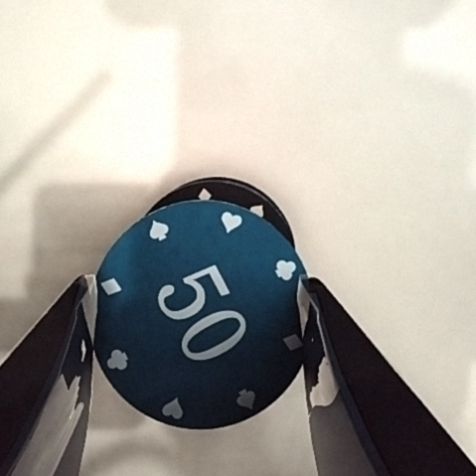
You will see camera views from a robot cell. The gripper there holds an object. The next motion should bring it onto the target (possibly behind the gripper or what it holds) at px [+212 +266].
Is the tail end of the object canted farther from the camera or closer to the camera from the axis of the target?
Closer

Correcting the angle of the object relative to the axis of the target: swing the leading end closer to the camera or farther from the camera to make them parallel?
Closer
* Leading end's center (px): x=202, y=308
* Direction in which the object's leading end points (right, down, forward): [-0.03, 0.03, 1.00]
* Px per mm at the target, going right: 4.4
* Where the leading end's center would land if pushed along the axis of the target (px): x=205, y=266
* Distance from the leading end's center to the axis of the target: 1.7 mm
